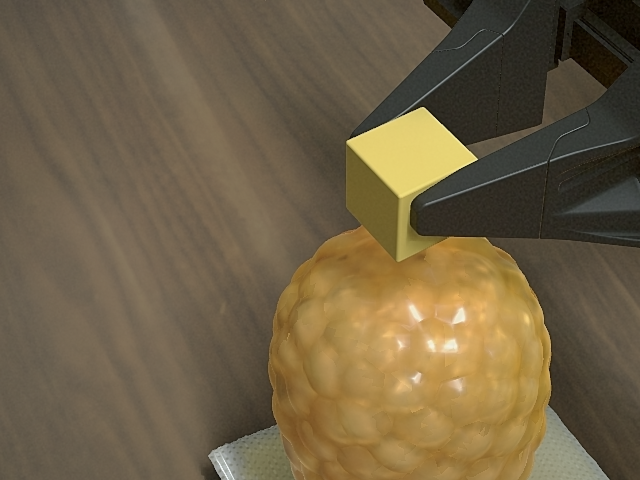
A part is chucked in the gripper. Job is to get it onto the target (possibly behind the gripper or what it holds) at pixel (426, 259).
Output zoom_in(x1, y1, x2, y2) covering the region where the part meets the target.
zoom_in(280, 110, 500, 330)
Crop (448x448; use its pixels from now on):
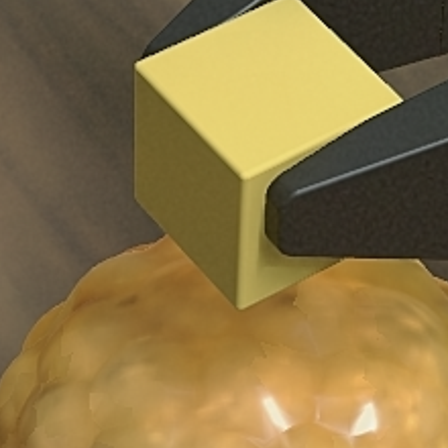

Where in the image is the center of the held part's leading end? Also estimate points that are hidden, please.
(262, 218)

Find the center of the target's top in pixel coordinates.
(297, 304)

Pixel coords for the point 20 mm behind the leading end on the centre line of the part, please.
(267, 107)

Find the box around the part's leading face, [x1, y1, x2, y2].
[132, 127, 394, 314]

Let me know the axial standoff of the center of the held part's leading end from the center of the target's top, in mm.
22.2 mm

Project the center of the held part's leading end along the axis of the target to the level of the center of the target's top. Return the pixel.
(259, 329)

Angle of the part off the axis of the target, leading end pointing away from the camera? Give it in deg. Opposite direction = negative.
-1

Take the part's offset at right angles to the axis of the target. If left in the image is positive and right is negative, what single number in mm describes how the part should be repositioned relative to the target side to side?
-5.1 mm

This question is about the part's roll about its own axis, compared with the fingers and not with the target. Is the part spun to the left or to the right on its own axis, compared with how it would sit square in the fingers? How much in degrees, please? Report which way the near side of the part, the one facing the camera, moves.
right, 1 degree

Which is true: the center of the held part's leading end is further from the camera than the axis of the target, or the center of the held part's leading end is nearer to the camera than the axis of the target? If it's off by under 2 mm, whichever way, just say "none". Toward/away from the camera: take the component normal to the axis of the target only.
nearer

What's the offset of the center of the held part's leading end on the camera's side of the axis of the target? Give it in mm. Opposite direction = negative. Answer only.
4.7
